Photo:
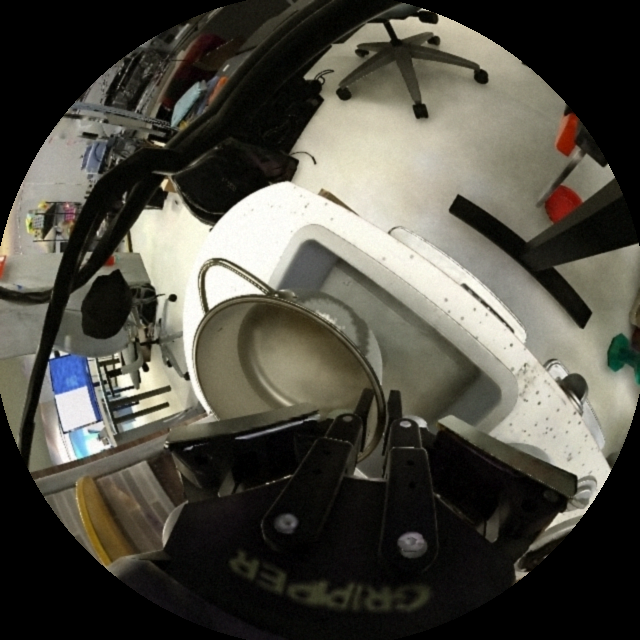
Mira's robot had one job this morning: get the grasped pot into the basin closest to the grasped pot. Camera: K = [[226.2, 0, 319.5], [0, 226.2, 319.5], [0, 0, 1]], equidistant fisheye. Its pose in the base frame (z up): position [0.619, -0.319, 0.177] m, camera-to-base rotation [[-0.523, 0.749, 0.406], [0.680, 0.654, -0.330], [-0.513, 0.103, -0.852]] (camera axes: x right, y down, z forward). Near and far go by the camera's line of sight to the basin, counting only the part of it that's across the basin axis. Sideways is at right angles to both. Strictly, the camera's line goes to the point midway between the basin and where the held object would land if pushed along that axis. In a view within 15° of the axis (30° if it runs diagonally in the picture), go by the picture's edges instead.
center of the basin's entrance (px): (350, 376)
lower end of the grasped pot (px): (308, 358)
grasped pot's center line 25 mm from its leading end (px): (295, 374)
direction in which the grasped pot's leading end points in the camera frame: [0.32, -0.31, 0.90]
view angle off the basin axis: 31 degrees
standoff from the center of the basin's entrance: 30.3 mm
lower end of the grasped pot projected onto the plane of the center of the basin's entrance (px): (327, 350)
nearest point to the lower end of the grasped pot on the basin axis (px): (334, 389)
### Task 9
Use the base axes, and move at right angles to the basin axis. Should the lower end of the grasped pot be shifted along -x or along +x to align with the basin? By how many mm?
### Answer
2.4 mm +x
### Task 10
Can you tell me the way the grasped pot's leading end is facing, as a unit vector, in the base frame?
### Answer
[-0.03, -0.28, -0.96]
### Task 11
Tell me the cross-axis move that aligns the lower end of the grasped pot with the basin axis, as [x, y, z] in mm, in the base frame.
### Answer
[2.4, 31.7, 0.0]
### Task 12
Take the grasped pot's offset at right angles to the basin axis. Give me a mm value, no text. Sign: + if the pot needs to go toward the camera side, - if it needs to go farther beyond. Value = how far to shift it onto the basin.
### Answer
6.4
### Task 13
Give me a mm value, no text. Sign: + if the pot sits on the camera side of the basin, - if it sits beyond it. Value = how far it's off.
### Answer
-6.4
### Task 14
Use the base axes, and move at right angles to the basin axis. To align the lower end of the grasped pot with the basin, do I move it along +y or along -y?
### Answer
+y
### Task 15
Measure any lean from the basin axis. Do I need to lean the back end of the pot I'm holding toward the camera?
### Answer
No.
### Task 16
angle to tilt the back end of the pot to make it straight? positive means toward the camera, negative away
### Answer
-3°
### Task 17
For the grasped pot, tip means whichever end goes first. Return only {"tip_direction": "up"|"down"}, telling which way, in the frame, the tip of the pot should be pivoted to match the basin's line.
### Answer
{"tip_direction": "down"}
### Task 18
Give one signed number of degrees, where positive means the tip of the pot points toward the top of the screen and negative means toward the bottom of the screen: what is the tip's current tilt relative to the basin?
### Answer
16
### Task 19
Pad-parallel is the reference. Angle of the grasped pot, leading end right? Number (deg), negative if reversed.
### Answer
1
